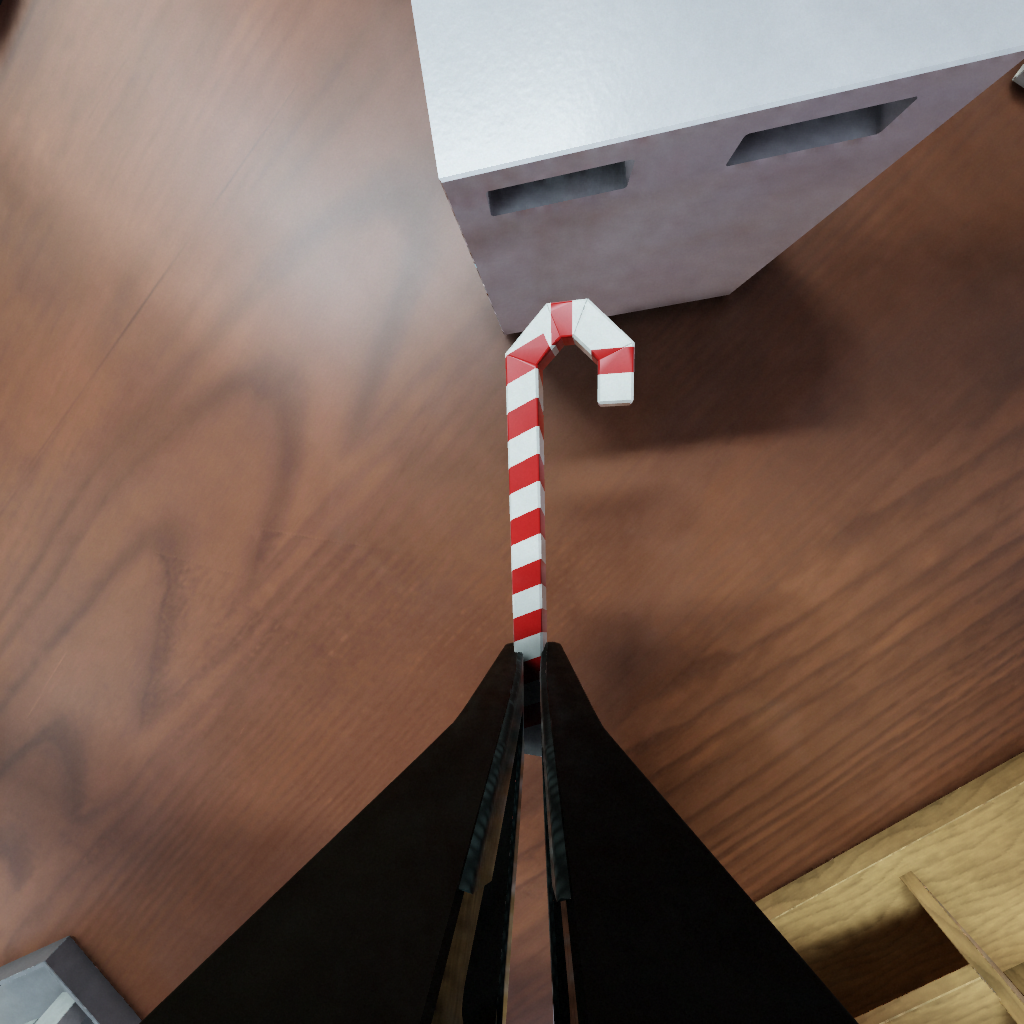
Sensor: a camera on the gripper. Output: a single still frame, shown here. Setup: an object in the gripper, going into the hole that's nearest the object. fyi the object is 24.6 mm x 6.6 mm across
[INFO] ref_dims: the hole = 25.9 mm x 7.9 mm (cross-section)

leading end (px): (568, 305)
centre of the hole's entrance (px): (558, 189)
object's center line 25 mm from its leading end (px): (569, 436)
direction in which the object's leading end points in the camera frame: [-0.03, -0.99, -0.16]
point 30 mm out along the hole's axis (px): (577, 361)
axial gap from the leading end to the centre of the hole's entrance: 19 mm
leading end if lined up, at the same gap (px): (570, 302)
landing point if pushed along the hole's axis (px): (556, 196)
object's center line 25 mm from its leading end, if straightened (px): (583, 435)
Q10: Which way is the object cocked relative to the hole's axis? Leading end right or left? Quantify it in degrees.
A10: 6.5° right
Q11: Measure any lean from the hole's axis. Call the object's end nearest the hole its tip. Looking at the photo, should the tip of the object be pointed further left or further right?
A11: It should be pointed further left.
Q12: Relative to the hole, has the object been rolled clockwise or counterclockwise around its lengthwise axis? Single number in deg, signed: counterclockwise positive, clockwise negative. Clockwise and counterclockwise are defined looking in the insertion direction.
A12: +8.7
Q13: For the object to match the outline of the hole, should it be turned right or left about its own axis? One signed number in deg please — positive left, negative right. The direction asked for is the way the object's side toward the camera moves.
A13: -8.7
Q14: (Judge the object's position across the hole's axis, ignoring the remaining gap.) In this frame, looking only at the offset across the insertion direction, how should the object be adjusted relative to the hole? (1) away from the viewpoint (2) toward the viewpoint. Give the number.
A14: 2
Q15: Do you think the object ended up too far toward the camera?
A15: No
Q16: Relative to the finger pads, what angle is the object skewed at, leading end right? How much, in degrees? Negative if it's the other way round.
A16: -0.4
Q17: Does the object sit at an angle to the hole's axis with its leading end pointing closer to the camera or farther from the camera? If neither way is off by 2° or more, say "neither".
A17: neither
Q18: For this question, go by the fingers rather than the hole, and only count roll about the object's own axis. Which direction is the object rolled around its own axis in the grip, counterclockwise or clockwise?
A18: counterclockwise
